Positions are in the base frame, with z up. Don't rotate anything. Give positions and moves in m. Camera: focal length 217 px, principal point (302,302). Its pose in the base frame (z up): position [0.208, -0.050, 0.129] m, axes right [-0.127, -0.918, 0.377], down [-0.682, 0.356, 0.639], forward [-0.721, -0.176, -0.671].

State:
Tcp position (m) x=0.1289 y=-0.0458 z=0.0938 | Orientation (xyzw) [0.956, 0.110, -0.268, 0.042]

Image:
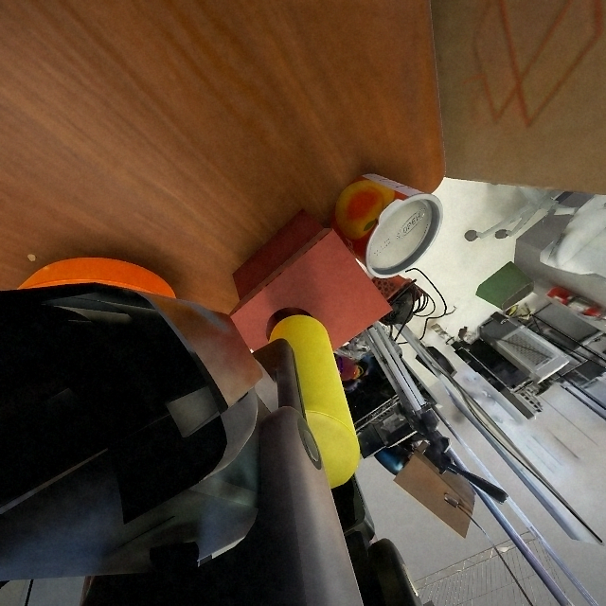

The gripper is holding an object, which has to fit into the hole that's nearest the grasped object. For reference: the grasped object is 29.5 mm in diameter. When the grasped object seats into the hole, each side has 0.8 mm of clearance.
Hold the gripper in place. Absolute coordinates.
x=0.1289 y=-0.0458 z=0.0938
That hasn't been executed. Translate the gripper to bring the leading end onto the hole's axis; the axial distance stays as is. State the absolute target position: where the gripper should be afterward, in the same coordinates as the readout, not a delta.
x=0.1257 y=-0.0404 z=0.0938
